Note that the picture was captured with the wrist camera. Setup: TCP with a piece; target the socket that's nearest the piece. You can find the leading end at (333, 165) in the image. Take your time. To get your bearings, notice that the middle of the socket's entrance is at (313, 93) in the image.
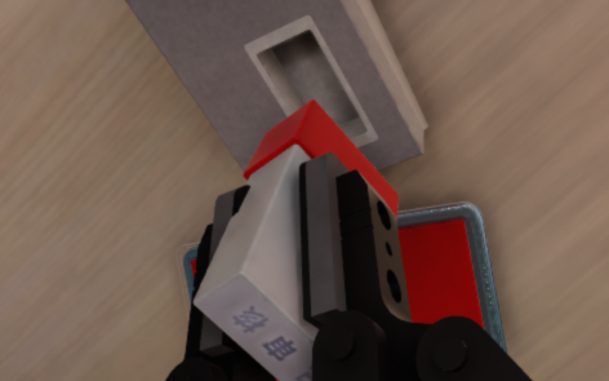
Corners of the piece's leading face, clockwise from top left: (264, 133), (313, 97), (400, 196), (351, 226)
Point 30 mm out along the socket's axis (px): (296, 140)
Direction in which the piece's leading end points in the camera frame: [0.10, -0.45, 0.89]
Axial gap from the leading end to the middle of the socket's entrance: 34.1 mm
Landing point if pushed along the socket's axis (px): (347, 109)
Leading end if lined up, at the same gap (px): (293, 147)
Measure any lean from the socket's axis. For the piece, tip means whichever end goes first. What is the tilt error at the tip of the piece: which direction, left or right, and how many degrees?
Right, 2°
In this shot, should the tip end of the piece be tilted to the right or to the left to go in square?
It should be tilted to the left.
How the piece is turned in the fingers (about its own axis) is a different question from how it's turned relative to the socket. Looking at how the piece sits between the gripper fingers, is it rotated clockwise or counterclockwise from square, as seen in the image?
Counterclockwise
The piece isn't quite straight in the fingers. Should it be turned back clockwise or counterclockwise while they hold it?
It should be turned back clockwise, 12 degrees.
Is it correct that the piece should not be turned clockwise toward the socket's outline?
No
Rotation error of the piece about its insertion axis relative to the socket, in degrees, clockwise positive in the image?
-12
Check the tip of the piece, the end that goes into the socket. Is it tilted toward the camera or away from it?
Away from it
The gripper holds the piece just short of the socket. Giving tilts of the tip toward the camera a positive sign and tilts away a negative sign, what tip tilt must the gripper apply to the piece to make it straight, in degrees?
+2°
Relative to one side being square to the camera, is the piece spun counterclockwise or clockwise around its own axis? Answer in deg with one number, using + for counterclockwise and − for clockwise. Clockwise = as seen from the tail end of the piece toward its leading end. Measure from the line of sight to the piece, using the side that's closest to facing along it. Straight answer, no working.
-35
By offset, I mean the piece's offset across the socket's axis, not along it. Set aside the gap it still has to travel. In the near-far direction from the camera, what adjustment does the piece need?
Move it nearer the camera.
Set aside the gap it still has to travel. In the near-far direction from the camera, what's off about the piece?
It's too far from the camera.
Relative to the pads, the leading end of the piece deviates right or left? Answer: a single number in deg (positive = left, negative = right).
0
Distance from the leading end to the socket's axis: 12.2 mm
